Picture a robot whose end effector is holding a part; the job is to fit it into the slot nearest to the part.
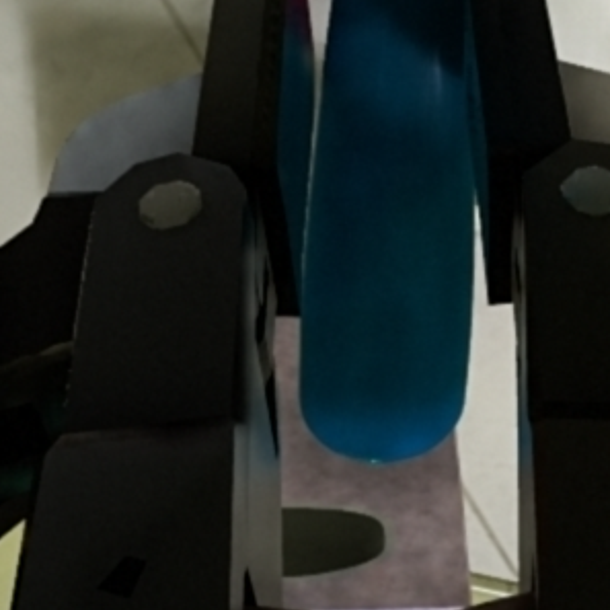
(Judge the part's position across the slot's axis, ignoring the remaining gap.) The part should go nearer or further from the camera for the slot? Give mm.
Nearer, 4.1 mm.
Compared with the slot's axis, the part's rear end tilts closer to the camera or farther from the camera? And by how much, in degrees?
Closer, 3°
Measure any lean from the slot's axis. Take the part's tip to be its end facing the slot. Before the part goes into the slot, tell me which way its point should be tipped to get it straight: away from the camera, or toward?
Toward
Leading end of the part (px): (381, 453)
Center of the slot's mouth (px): (289, 541)
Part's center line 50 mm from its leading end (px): (395, 168)
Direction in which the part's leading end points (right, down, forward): [-0.08, 0.85, 0.52]
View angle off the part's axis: 40°
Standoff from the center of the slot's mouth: 12.7 mm
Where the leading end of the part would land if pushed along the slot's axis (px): (378, 515)
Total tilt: 3°
